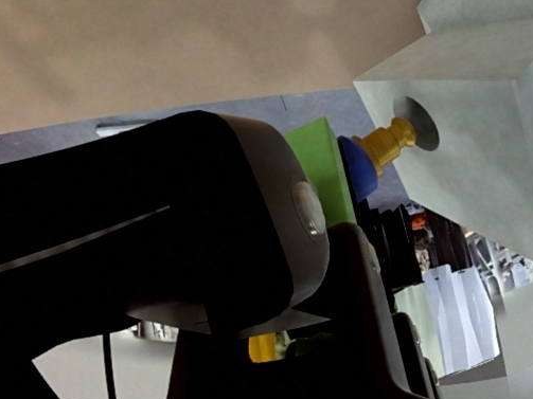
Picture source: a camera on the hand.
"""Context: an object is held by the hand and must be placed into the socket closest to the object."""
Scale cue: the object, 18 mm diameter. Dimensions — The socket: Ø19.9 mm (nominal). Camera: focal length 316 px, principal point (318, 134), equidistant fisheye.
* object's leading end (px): (407, 128)
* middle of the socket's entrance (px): (415, 124)
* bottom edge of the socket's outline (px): (434, 150)
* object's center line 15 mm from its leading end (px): (367, 156)
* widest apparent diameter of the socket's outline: 66 px
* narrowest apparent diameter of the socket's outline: 31 px
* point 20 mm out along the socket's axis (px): (364, 162)
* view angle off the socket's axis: 62 deg
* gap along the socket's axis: 0.004 m
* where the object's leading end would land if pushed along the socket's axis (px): (417, 121)
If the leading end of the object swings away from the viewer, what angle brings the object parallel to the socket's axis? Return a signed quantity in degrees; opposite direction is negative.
1
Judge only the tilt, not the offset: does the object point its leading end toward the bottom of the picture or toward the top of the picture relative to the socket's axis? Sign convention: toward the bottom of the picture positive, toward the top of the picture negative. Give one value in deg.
2
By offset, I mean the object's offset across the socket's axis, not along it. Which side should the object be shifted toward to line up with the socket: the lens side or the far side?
the far side
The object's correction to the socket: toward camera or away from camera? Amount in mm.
Away from camera, 2 mm.
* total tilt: 2 deg
